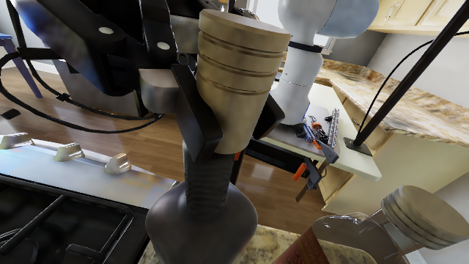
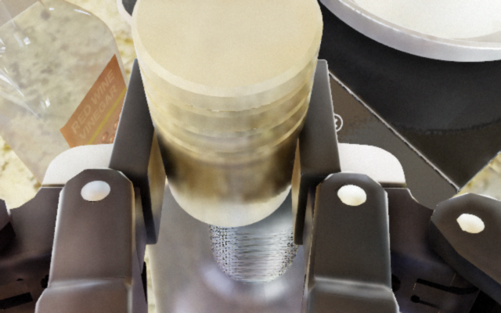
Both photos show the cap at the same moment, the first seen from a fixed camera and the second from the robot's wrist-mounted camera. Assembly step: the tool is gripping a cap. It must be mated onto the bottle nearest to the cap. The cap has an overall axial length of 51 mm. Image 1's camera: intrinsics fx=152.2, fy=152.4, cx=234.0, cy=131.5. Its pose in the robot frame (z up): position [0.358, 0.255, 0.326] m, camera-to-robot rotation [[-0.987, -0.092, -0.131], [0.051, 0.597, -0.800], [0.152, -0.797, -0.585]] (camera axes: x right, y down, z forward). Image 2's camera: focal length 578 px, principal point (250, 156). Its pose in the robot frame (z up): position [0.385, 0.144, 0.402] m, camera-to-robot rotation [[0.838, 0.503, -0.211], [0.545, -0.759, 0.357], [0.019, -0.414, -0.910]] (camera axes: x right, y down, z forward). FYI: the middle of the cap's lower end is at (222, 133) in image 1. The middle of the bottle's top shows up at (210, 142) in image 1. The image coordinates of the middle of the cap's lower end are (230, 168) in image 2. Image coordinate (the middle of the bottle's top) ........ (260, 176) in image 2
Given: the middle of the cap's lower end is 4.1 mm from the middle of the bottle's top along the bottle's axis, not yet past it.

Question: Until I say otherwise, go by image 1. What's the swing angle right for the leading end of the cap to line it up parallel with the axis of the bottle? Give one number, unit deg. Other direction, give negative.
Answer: 3

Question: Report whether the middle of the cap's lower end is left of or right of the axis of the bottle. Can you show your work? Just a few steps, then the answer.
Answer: Leading end at (222, 133), bottle at (210, 142)
Gap along the axis ≈ 4.1 mm
Pushed straight on, it lands at (222, 138)
Its miss has a component of 11.0 px right
Scale that way ≈ 1.83 px/mm
Offset = 11.0 / 1.83 = 6.0 mm
So: Right

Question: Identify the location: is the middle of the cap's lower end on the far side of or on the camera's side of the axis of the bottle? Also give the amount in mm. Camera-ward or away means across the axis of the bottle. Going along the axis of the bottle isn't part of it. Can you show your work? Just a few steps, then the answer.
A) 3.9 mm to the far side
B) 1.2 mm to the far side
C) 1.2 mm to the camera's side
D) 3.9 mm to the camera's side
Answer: Image 1: leading end at (222, 133), bottle at (210, 142)
Image 2: leading end at (230, 168), bottle at (260, 176)
Let g be the gap along the axis, d the offset away from image 1's camera, and s the offset to the right in image 1
s ≈ 6.0 mm
In image 1 it looks 5.5 mm out along the axis: 0.76 g + 0.65 d - 0.03 s = 5.5
In image 2 it looks 1.1 mm out along the axis: 0.38 g - 0.8 d + 0.45 s = 1.1
Solving: g = 4.1 mm, d = 3.9 mm
So: A

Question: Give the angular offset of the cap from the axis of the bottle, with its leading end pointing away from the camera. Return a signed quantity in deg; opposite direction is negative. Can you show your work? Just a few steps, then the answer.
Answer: If it were straight, the cap would be seen about 53° from end-on
It's seen about 49° from end-on
Its upper end leans 53 - 49 = 4° towards the camera, so its leading end points away from the camera
So: 4
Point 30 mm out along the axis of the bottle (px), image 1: (215, 88)
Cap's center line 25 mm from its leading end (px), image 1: (231, 91)
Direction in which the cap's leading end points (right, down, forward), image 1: [-0.21, 0.74, 0.64]
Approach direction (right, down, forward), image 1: [-0.15, 0.80, 0.58]
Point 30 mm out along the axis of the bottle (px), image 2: (265, 117)
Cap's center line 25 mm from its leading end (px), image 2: (229, 108)
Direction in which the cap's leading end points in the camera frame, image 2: [-0.02, 0.50, 0.86]
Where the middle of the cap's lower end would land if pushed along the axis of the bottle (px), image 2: (230, 175)

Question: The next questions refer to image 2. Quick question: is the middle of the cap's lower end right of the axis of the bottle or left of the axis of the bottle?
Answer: Left
